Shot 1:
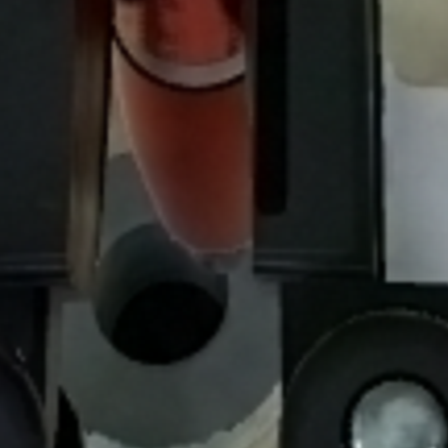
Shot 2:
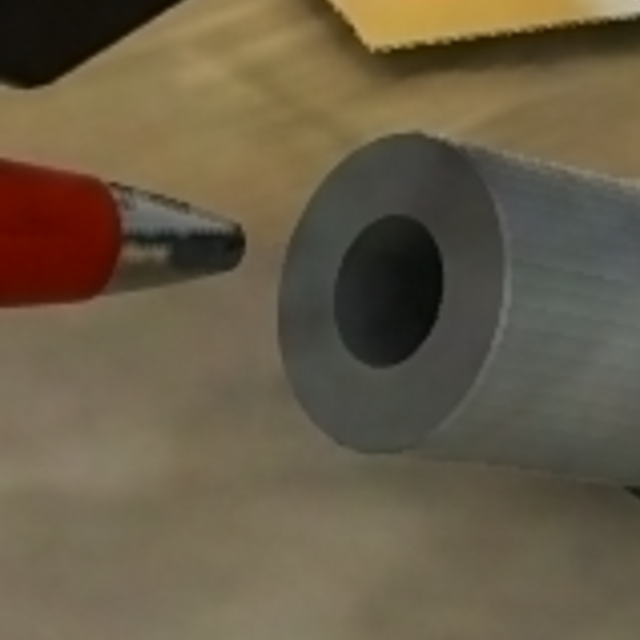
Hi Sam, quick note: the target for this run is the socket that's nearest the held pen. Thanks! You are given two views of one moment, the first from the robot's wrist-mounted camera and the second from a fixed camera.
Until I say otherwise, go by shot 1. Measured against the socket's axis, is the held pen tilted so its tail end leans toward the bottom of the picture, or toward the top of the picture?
up
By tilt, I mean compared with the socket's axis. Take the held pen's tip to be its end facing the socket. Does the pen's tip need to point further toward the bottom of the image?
No
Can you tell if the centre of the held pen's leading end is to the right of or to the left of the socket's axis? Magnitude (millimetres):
6 mm right
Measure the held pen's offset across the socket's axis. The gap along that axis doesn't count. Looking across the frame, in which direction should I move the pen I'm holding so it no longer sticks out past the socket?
To the left.
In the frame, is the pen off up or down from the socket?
up
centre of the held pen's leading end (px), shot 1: (222, 252)
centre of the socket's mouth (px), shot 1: (160, 291)
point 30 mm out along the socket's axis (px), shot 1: (144, 219)
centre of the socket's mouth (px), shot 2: (388, 290)
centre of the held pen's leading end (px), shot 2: (233, 245)
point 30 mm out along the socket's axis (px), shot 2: (109, 239)
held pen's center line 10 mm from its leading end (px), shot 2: (135, 240)
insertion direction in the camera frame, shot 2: [0.56, 0.17, 0.81]
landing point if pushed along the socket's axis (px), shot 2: (343, 266)
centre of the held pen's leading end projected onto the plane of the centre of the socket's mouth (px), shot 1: (224, 280)
